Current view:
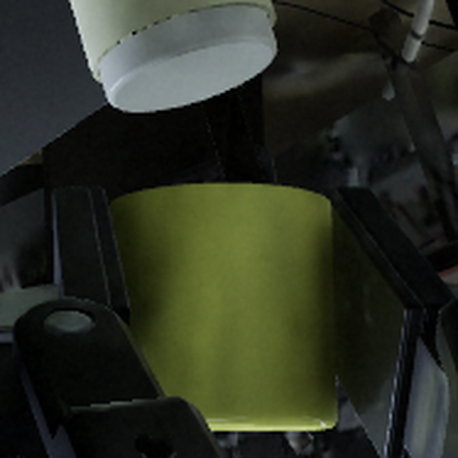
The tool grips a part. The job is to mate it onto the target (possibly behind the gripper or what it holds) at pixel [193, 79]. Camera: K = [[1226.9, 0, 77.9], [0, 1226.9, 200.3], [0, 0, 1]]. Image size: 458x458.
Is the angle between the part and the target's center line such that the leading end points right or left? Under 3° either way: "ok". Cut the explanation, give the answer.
right
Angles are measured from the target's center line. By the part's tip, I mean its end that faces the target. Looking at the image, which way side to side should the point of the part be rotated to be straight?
Left
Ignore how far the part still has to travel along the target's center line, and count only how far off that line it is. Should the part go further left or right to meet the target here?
right
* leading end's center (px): (218, 206)
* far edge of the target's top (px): (200, 103)
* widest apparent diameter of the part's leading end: 222 px
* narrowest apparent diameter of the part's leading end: 45 px
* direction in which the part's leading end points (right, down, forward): [0.01, -0.98, 0.21]
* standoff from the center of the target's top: 18.6 mm
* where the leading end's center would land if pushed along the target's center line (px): (180, 82)
